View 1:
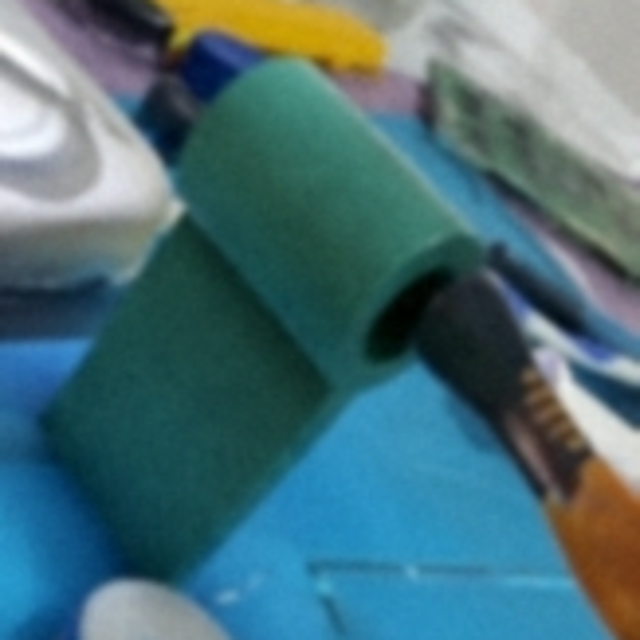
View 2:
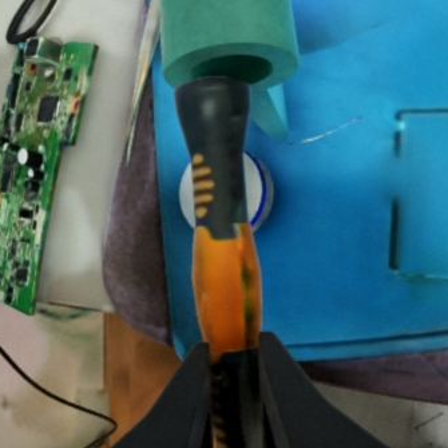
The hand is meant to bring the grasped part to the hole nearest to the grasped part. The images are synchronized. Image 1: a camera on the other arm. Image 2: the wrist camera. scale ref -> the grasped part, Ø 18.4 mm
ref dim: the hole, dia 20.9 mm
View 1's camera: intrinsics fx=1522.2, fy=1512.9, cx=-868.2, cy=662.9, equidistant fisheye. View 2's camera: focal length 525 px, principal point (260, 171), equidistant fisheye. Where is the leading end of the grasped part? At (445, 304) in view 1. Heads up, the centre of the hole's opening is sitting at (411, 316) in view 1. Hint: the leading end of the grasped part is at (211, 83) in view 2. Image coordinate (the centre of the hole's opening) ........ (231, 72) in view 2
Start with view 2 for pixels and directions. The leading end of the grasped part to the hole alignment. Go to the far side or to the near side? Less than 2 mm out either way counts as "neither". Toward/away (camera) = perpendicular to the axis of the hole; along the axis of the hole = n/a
far side
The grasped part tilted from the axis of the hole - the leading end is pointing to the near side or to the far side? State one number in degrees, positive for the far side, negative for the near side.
-3
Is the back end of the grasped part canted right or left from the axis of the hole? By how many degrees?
left, 1°
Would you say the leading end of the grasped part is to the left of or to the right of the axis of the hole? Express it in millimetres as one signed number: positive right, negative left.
-5
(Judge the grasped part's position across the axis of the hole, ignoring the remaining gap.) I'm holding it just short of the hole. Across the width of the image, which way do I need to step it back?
To the right.
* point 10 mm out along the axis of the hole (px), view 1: (450, 364)
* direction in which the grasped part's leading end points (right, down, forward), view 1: [-0.17, -0.82, 0.54]
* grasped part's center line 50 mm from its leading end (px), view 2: (228, 298)
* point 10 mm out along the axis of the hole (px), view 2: (235, 110)
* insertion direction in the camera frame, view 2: [-0.11, -0.97, 0.21]
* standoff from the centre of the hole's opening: 5 mm
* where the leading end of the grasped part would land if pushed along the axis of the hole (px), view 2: (210, 65)
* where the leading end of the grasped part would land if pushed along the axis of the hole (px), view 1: (426, 282)
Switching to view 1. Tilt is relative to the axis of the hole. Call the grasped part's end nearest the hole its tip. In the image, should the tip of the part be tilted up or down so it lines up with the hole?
down
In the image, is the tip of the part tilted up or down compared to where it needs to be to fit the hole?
up
